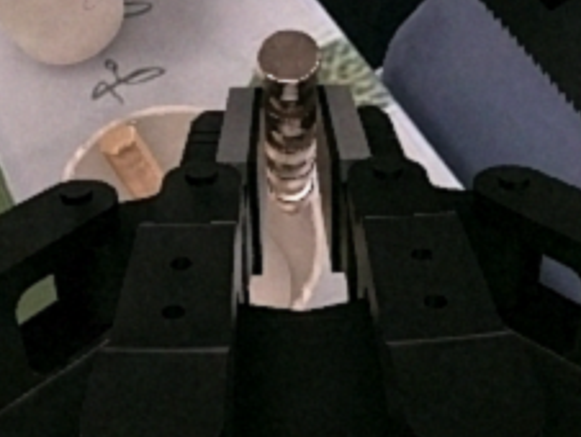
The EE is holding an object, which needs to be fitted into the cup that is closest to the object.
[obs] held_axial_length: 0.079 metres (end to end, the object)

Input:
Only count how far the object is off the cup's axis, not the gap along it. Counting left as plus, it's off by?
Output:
-30.6 mm
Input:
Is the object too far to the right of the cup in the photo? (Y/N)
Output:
Y
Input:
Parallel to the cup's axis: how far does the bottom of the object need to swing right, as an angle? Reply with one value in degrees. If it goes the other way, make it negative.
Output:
+1
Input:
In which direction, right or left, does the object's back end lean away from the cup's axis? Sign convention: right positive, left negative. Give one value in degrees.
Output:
+1
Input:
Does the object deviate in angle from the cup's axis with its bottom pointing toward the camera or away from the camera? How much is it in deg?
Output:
1° toward
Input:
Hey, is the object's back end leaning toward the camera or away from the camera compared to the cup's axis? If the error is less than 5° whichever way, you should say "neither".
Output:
neither
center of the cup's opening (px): (181, 228)
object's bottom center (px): (290, 201)
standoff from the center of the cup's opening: 2.6 mm
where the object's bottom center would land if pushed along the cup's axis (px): (291, 204)
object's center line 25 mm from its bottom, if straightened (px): (288, 169)
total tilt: 2°
